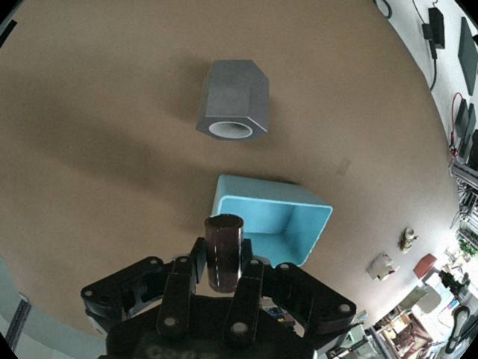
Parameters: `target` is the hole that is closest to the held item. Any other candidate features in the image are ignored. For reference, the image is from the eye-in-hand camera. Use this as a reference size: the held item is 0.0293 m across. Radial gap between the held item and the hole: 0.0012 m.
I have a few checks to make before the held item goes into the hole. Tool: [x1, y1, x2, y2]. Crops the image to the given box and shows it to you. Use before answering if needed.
[50, 40, 330, 320]
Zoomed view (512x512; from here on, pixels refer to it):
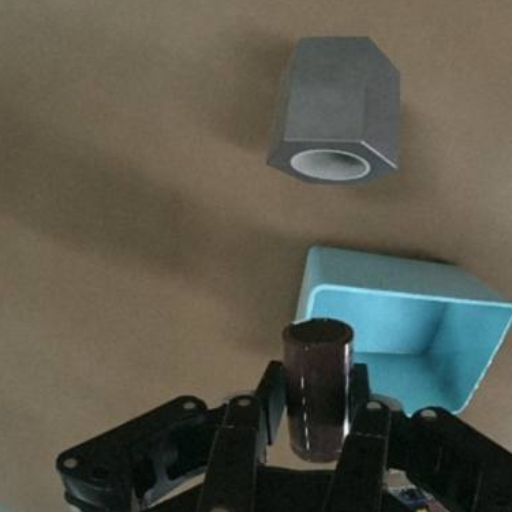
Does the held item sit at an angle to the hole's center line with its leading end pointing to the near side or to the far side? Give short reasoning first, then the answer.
If it were straight, the held item would be seen about 95° from end-on
It's seen about 115° from end-on
Its back end leans 115 - 95 = 20° to the far side, so its leading end points to the near side
So: Near side
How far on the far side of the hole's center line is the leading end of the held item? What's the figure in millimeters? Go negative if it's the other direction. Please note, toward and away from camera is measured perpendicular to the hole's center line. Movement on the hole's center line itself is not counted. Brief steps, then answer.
Leading end at [317, 330], hole at [330, 166]
Gap along the axis ≈ 70.0 mm
Pushed straight in, it lands at [331, 162]
Its miss has a component of 4.1 px to the near side
Scale that way ≈ 0.86 px/mm
Offset = 4.1 / 0.86 = 4.8 mm
So: -4.8
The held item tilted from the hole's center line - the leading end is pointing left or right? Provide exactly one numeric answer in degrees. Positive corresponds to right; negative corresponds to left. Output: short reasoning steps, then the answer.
Leading end at [317, 330]
50 mm back along its center line: [320, 427]
If it were straight, that would be at [309, 447]
The difference has a component of 9.9 px right
At about 2.3 px/mm, that's 9.9 / 2.3 = 4.3 mm
Its back end leans asin(4.3 / 50) = 5° that way, so its leading end points left
So: -5
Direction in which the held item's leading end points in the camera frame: [0.01, -0.98, -0.22]
